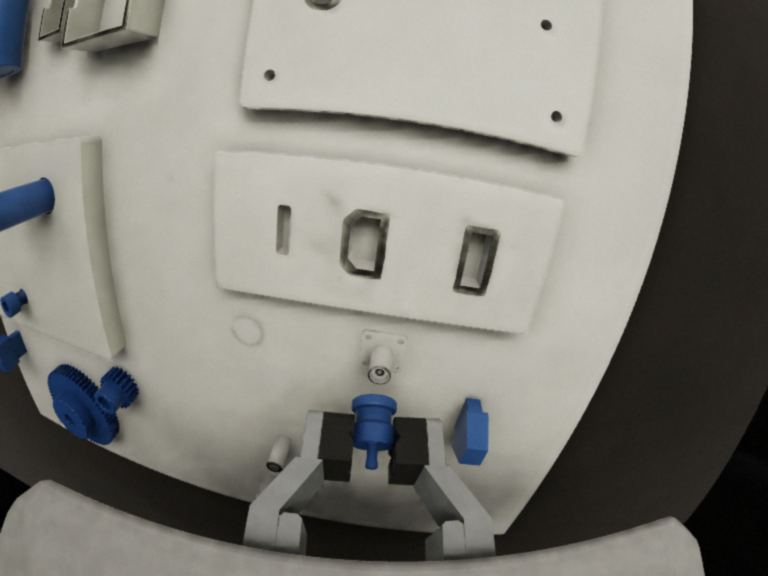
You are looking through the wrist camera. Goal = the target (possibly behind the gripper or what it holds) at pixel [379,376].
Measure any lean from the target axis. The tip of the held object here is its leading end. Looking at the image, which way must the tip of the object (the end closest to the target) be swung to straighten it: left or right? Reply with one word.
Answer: right
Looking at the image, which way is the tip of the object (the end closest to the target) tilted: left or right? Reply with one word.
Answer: left
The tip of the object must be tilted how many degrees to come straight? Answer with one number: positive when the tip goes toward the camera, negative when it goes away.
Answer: -27°
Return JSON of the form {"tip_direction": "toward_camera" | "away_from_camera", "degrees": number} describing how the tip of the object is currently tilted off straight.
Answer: {"tip_direction": "toward_camera", "degrees": 27}
